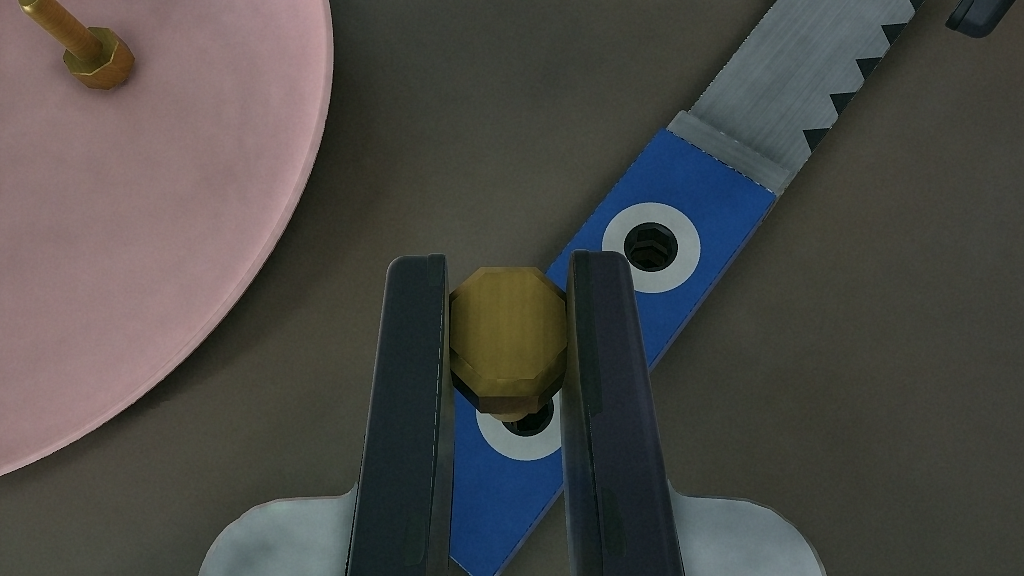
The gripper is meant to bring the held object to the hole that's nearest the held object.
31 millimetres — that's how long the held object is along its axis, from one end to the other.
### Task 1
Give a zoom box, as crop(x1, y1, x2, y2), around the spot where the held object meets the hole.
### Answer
crop(380, 320, 590, 530)
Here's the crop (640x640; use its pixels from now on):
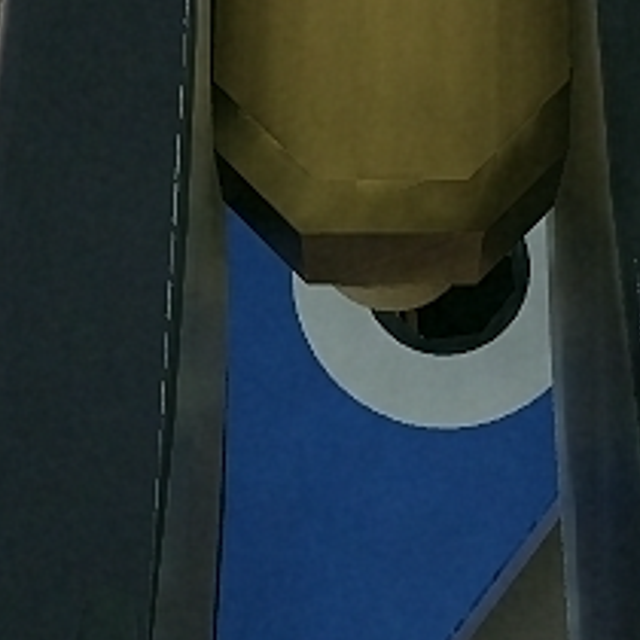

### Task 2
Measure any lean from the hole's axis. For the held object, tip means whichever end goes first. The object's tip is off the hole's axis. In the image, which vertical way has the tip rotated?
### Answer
Down

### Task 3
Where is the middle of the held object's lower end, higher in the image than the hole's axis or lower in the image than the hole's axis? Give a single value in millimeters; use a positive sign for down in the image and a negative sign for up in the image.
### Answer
3.0

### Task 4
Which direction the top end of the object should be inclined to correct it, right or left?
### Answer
It should be inclined to the left.

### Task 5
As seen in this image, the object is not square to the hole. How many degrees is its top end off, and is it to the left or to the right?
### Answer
7 degrees, to the right
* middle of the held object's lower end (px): (392, 243)
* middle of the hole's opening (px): (444, 267)
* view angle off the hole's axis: 9°
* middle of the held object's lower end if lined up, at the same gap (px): (375, 185)
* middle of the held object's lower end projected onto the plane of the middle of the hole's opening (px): (457, 312)
